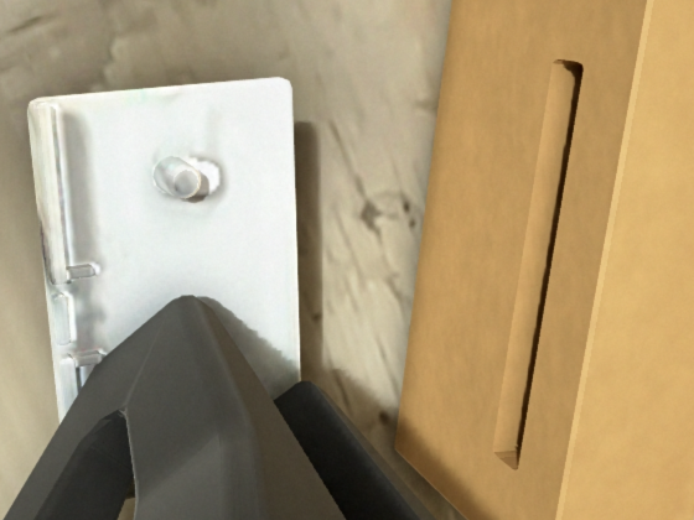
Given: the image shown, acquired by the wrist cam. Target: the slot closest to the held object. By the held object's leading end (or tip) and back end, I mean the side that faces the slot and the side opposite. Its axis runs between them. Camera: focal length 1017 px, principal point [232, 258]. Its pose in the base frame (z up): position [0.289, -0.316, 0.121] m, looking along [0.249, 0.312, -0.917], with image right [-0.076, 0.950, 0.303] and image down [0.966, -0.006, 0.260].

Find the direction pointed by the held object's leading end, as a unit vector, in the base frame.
[-0.13, 0.99, -0.06]
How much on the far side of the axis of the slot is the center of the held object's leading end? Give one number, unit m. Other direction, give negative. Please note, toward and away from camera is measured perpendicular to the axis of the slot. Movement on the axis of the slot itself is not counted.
0.0042
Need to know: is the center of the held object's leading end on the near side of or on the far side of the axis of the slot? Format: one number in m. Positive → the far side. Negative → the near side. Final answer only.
0.0042
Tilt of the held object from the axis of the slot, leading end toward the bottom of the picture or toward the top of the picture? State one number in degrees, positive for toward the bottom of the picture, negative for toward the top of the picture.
-7.9
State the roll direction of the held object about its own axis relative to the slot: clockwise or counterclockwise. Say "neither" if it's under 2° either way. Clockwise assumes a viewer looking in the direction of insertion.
neither
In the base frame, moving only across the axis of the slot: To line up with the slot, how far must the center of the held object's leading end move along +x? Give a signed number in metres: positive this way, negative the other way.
-0.0016
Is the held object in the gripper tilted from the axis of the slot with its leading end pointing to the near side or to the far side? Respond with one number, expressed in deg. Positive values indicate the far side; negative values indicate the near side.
1.2
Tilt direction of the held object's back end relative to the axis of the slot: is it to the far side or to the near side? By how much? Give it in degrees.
near side, 1.2°
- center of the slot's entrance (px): [534, 272]
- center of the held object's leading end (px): [295, 278]
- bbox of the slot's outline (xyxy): [491, 58, 584, 473]
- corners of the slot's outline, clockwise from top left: [553, 58], [584, 62], [517, 473], [491, 452]
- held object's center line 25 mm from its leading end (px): [68, 315]
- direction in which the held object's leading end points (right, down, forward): [0.93, -0.14, 0.33]
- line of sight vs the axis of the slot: 55.3°
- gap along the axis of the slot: 0.0273 m
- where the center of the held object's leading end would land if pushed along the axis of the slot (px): [513, 275]
